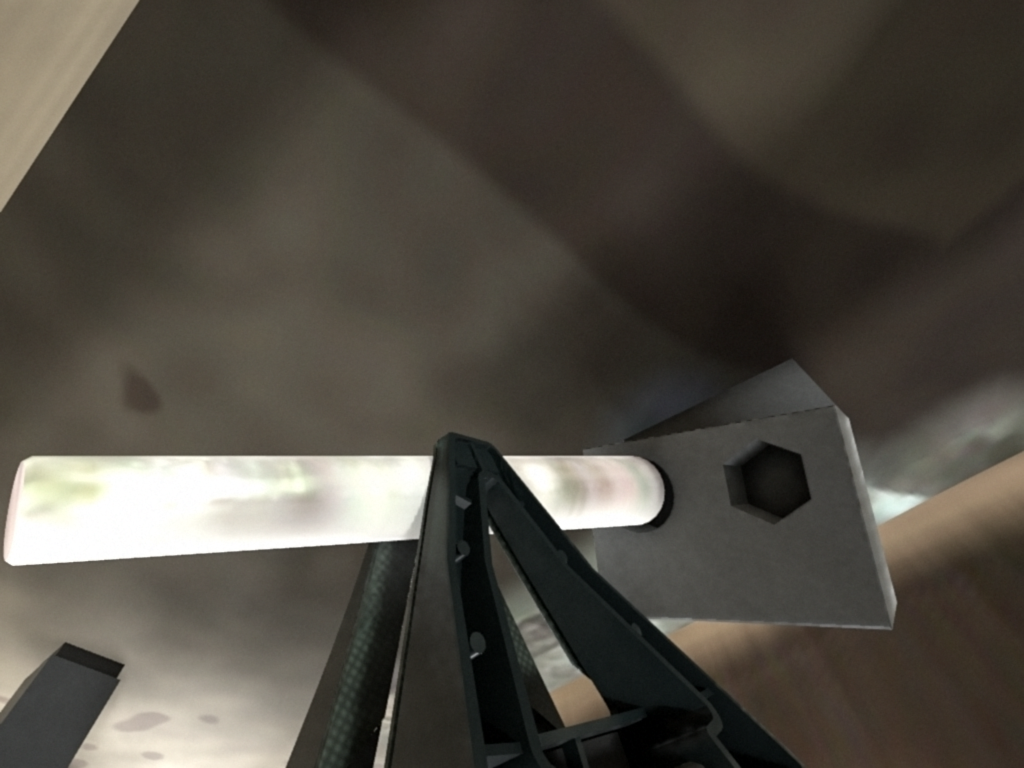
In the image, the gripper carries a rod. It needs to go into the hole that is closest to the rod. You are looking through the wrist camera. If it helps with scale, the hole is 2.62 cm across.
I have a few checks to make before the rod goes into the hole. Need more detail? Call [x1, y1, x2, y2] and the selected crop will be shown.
[490, 410, 680, 600]
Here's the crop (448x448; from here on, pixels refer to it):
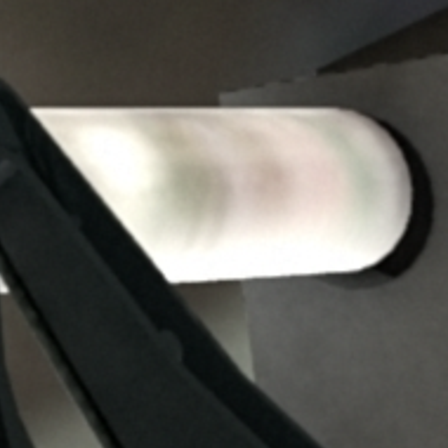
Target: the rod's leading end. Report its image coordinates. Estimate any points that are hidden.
(339, 188)
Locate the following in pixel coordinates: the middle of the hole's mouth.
(348, 199)
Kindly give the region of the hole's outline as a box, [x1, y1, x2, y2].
[269, 110, 434, 290]
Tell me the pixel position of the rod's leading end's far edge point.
(270, 190)
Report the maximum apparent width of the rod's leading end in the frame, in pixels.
162 px
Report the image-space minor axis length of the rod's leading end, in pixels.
142 px
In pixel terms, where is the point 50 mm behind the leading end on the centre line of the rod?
(135, 194)
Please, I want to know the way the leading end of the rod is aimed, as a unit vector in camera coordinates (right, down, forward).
[0.66, 0.14, 0.74]
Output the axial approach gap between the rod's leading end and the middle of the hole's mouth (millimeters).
2 mm
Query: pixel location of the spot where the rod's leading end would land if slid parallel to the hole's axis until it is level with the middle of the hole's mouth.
(346, 188)
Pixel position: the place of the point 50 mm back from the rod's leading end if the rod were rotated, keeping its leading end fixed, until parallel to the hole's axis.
(156, 192)
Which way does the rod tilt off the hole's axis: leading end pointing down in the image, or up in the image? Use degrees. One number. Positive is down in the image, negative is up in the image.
0
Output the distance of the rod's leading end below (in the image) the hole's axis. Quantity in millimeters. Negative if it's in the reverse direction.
-2
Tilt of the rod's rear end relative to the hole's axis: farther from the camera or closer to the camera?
Farther
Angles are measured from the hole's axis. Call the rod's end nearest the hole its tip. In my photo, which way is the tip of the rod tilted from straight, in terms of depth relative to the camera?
Toward the camera
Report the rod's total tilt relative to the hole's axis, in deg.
3°
